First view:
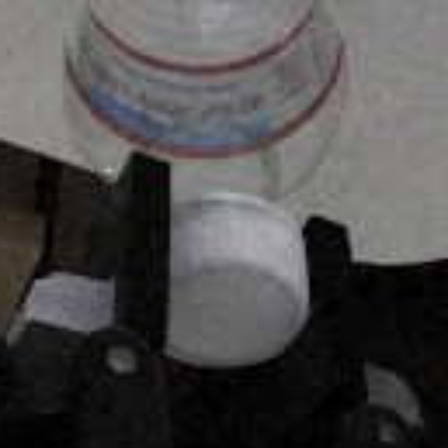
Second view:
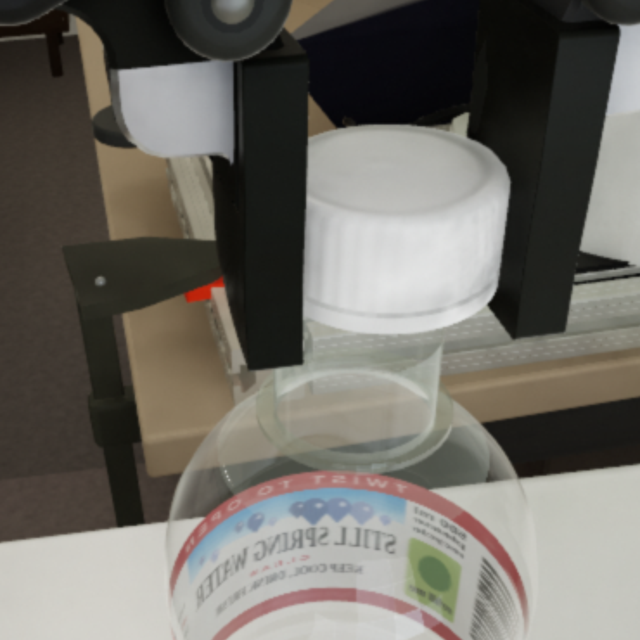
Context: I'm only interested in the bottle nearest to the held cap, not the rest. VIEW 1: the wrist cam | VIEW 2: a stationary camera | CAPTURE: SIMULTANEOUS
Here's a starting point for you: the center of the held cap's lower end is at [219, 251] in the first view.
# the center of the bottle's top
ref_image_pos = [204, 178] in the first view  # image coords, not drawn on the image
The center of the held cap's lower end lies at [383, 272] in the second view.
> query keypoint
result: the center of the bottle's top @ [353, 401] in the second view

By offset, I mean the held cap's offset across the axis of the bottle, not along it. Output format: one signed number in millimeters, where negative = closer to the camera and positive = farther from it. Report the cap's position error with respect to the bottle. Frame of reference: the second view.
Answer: -7
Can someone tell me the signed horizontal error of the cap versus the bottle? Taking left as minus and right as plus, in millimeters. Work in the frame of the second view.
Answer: +3 mm
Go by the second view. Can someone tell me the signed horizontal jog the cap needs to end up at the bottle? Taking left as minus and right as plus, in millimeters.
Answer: -3 mm
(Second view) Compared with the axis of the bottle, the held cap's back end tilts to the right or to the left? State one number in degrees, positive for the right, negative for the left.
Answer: 1
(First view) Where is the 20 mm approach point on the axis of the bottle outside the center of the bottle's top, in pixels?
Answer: [205, 253]
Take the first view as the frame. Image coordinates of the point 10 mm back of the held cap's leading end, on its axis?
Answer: [220, 296]
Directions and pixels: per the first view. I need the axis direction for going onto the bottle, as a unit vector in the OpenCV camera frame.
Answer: [0.03, -0.76, 0.65]
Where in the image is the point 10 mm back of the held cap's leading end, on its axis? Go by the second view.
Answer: [388, 201]
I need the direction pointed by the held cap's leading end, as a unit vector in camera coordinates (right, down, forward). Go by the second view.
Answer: [0.04, 0.78, 0.62]
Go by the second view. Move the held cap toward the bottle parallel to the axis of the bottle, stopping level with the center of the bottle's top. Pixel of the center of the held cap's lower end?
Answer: [373, 431]
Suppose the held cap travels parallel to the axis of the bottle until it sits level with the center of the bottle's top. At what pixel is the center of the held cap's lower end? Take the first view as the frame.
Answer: [216, 150]
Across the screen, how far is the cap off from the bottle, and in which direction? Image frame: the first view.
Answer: 2 mm to the right
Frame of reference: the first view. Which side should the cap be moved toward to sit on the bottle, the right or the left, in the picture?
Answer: left
